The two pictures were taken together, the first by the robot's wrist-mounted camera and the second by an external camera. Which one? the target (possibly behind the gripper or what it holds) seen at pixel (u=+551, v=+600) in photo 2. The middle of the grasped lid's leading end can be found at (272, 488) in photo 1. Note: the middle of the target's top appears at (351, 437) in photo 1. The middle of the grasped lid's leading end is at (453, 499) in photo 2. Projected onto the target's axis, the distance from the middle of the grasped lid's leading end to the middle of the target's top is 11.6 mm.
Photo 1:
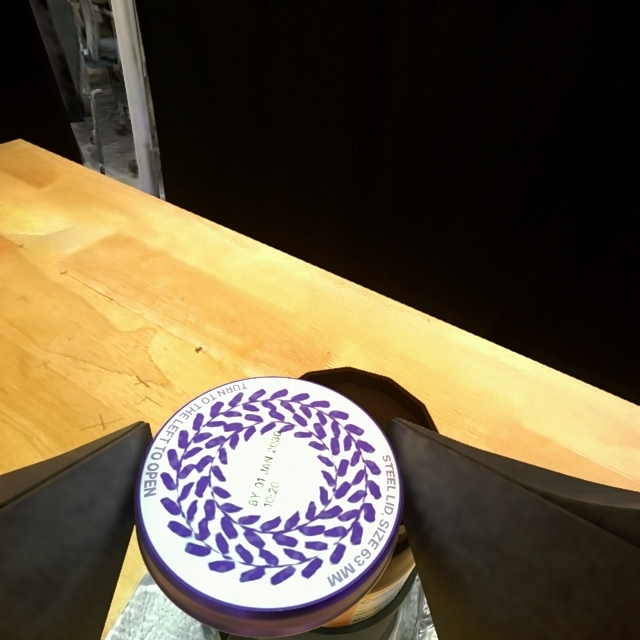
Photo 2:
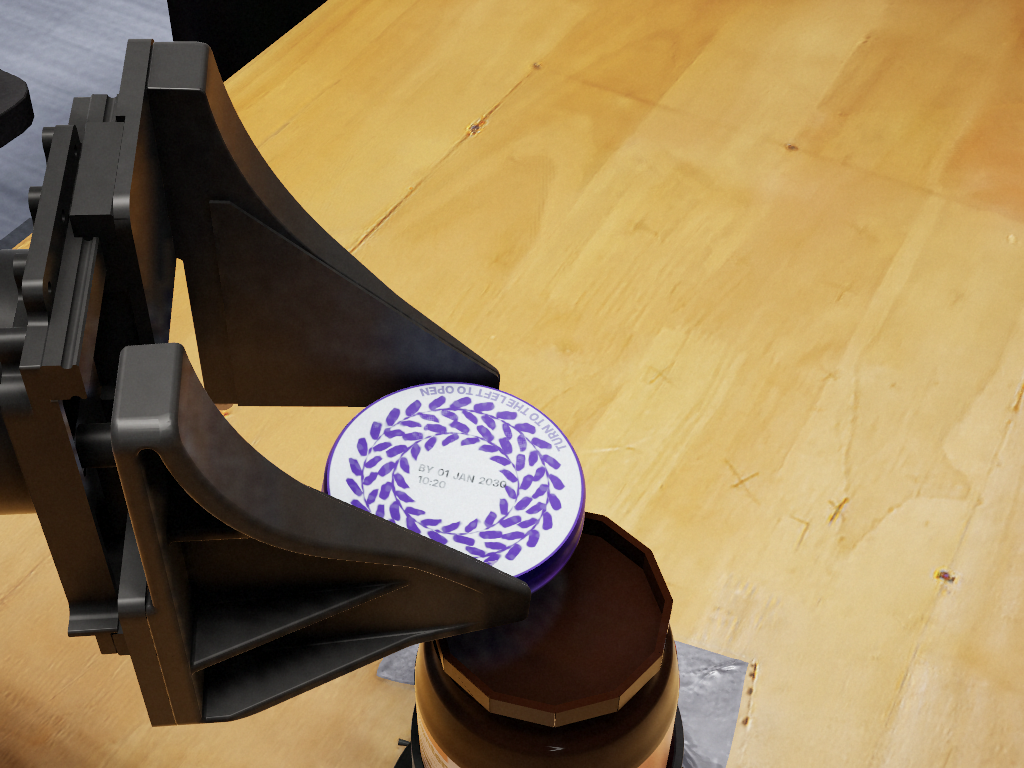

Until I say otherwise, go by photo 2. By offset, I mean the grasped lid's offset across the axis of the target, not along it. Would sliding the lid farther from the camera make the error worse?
Yes
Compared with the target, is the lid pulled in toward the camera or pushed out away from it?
Pushed out
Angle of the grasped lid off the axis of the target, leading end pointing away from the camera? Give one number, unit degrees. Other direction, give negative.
+1
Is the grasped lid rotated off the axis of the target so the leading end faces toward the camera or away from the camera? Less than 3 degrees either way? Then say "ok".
ok
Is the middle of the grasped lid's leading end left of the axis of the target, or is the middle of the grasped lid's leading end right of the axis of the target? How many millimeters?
left, 24.2 mm
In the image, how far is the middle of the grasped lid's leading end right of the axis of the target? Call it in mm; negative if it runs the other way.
-24.2
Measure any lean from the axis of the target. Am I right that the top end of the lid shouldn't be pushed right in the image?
Yes
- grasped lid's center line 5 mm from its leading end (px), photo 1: (273, 477)
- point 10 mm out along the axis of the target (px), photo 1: (355, 419)
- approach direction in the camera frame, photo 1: [-0.08, 0.73, 0.68]
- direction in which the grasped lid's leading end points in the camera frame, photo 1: [-0.10, 0.79, 0.60]
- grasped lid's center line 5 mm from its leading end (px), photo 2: (455, 488)
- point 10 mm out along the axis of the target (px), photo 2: (552, 578)
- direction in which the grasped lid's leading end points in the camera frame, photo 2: [-0.10, 0.66, 0.74]
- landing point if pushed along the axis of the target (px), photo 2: (455, 526)
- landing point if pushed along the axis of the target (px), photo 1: (272, 507)
